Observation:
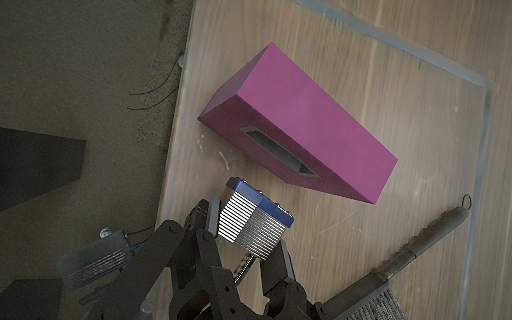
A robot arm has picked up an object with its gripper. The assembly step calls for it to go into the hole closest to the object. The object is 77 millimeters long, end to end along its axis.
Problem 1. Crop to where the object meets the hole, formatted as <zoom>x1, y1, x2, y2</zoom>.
<zoom>180, 100, 390, 310</zoom>
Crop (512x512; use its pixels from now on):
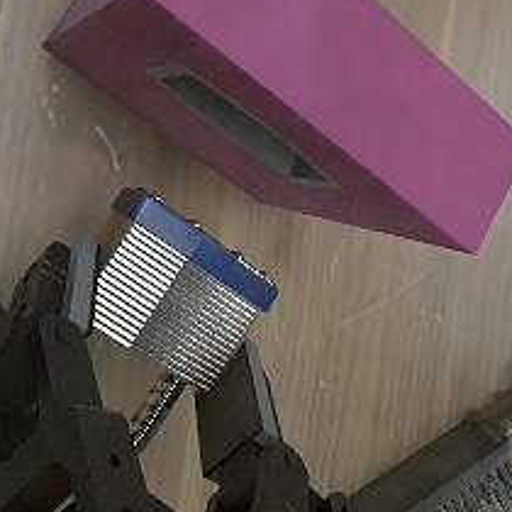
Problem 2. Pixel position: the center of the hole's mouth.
(244, 130)
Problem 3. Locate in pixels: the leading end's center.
(206, 230)
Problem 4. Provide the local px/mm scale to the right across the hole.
3.3
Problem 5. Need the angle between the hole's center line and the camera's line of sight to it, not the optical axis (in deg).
76
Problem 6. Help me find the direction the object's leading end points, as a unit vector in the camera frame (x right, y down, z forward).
[0.55, -0.82, 0.16]
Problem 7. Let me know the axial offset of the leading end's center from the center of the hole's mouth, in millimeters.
32
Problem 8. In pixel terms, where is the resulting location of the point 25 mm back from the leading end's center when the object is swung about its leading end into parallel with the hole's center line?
(161, 306)
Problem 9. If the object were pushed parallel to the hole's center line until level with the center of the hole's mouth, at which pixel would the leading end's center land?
(261, 140)
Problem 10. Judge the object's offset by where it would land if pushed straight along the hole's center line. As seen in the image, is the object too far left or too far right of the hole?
Too far right
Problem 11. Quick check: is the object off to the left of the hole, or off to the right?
It's off to the right.
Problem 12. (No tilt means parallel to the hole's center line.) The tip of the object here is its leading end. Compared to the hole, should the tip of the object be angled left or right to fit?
Left.
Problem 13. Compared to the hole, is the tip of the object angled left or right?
Right.
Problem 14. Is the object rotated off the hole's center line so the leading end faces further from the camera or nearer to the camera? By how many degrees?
1° nearer
